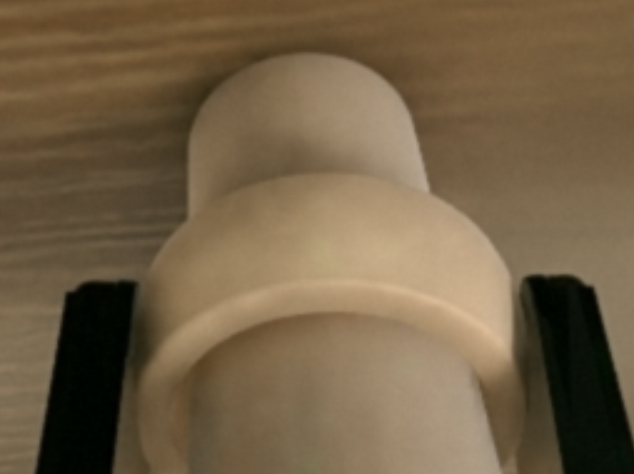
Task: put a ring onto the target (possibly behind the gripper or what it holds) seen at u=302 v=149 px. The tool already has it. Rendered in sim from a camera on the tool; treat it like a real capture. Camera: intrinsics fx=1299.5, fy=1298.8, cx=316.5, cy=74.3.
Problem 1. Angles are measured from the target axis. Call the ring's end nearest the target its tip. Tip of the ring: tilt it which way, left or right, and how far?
4.2° to the left
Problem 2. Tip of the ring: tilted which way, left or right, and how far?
4.2° to the right
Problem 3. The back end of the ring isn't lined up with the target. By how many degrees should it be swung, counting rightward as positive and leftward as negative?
+4.2°
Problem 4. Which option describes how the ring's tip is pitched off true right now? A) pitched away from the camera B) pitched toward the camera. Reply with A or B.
B
